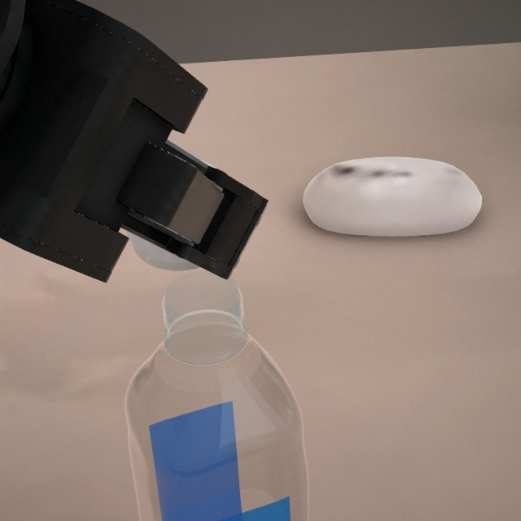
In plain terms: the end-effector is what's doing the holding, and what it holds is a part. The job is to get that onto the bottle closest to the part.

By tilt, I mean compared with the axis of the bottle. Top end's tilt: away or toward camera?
toward
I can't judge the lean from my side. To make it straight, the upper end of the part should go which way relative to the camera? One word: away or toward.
away
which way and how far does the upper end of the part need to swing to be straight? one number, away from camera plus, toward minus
+5°
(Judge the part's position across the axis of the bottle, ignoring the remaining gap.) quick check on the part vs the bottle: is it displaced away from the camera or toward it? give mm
away from the camera, 7 mm
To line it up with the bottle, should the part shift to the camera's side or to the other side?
the camera's side
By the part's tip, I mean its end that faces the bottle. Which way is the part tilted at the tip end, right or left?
Left
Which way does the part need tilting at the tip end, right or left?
Right
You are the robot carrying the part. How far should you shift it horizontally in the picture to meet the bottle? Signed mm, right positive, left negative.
+7 mm
